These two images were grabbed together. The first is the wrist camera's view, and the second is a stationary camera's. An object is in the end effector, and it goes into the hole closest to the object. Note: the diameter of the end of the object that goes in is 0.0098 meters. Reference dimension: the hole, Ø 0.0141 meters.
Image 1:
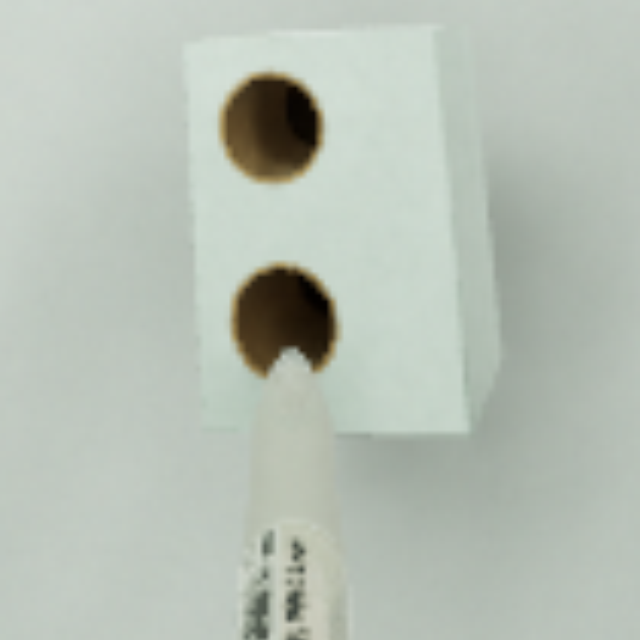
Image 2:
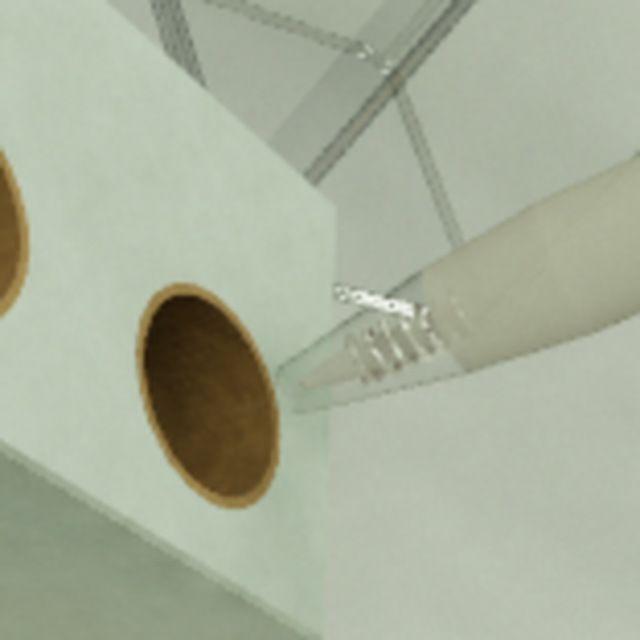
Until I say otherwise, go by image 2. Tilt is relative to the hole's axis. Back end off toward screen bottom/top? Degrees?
Toward screen top, 5°
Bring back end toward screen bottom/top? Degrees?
Toward screen bottom, 5°
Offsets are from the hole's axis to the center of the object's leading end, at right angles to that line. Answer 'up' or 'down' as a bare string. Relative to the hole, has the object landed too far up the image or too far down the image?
down
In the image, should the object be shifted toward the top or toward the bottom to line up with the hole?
Toward the top
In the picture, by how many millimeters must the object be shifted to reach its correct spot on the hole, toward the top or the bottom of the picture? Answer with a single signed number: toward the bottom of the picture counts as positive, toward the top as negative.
-1.4 mm
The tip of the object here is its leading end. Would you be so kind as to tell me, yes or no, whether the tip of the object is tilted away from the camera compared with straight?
No
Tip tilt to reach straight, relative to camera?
14° away from the camera.
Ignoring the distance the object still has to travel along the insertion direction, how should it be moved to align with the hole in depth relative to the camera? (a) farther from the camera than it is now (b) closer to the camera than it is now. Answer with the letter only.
b
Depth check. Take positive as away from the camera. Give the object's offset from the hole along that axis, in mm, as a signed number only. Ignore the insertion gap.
+4.4
